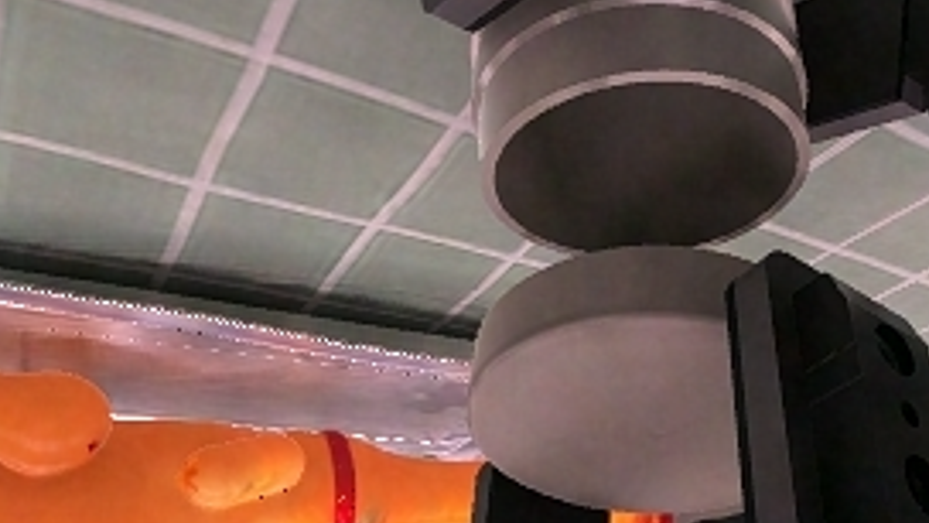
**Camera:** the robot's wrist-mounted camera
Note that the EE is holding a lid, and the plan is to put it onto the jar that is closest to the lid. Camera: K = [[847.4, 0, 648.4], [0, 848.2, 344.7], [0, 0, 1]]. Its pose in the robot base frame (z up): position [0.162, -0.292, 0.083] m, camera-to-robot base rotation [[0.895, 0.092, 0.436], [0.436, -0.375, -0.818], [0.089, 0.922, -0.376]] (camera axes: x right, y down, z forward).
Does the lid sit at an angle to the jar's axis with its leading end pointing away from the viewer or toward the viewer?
Away

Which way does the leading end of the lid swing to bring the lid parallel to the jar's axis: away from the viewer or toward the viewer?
Toward

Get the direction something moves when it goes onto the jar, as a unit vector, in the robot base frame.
[0.00, 0.00, -1.00]

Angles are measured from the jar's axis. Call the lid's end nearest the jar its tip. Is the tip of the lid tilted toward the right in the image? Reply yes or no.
yes

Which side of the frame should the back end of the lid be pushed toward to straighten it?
Right

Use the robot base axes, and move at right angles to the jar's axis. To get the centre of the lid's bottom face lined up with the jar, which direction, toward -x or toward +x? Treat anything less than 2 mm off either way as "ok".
-x

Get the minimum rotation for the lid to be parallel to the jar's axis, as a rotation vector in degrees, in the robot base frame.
[10, 11, 0]

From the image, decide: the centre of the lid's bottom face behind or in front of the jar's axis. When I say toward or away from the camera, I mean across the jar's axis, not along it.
Behind

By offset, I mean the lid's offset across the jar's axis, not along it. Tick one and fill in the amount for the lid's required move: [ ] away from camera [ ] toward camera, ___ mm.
Toward camera, 16 mm

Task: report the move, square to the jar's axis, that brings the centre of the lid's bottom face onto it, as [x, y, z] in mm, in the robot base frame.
[-6.7, 14.9, 0.0]

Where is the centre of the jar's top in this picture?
(647, 182)

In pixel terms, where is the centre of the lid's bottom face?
(656, 367)

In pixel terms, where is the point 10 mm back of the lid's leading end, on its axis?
(656, 425)

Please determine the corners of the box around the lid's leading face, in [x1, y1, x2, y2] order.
[475, 244, 837, 454]

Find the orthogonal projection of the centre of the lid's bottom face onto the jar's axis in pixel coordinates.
(661, 322)

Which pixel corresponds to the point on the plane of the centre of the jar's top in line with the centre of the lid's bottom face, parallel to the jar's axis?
(643, 240)

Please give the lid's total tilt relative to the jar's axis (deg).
15°
